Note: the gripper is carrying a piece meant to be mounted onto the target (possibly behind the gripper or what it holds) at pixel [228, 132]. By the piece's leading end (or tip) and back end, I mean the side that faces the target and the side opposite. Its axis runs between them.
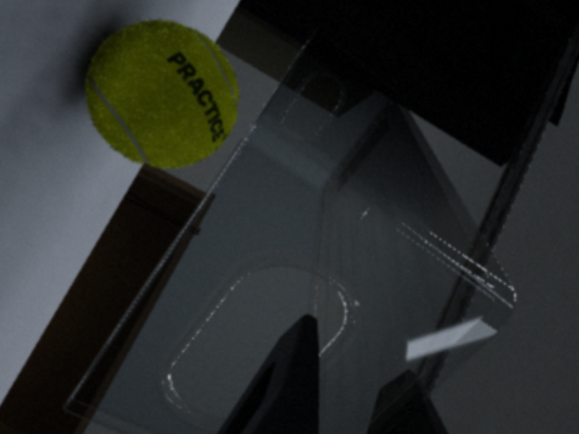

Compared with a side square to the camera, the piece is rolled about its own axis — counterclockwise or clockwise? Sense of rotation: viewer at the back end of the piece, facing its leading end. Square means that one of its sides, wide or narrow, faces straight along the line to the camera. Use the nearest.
Counterclockwise
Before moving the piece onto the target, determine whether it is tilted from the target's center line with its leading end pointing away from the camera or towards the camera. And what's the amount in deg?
1 deg towards
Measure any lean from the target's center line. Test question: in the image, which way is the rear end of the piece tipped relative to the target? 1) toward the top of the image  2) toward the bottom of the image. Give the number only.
2
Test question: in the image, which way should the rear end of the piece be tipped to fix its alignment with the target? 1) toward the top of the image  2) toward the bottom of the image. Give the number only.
1
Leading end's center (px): (245, 133)
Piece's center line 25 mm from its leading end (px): (289, 162)
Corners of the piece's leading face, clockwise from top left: (317, 26), (256, 121), (52, 422), (243, 136)
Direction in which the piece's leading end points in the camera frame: [-0.81, -0.55, -0.20]
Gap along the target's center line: 0.73 cm
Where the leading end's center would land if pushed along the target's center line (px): (231, 125)
